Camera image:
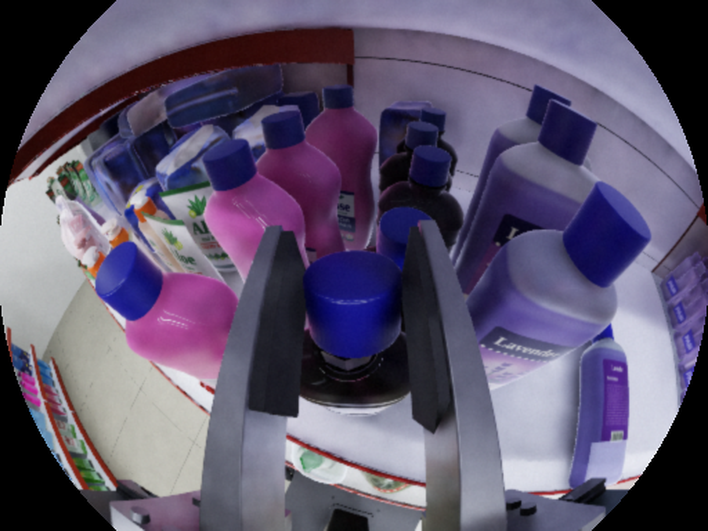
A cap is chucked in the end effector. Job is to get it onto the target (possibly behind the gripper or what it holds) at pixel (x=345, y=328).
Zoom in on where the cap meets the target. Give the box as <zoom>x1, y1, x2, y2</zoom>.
<zoom>280, 230, 450, 400</zoom>
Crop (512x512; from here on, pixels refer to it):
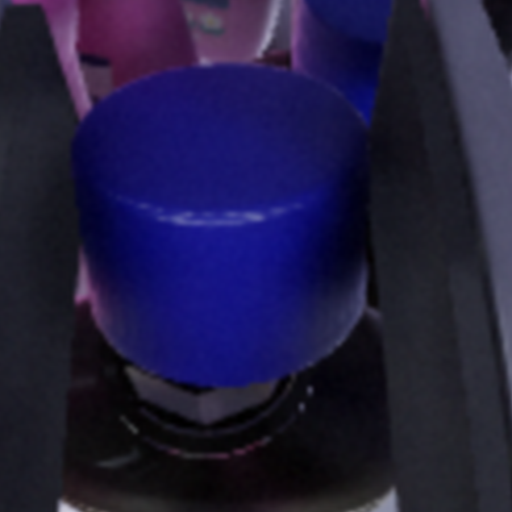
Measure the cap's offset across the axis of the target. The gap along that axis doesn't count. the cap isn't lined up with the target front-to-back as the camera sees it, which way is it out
forward, toward the camera
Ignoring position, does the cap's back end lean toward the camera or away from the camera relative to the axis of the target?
Away
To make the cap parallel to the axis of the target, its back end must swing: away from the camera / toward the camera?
Toward
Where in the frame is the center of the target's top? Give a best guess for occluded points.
(200, 298)
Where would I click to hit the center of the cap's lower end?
(227, 281)
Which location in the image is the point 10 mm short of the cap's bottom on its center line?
(223, 205)
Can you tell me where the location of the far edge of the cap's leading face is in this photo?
(216, 201)
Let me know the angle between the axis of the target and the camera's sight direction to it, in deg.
23.2°
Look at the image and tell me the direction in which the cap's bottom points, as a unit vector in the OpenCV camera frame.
[0.04, 0.87, 0.49]
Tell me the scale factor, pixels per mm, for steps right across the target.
8.7
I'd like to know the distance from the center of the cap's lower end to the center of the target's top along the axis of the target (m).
0.009 m
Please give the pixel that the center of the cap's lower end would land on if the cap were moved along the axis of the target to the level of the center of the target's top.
(229, 313)
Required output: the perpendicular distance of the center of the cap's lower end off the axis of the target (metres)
0.004 m
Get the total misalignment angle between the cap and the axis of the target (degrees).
22.9°
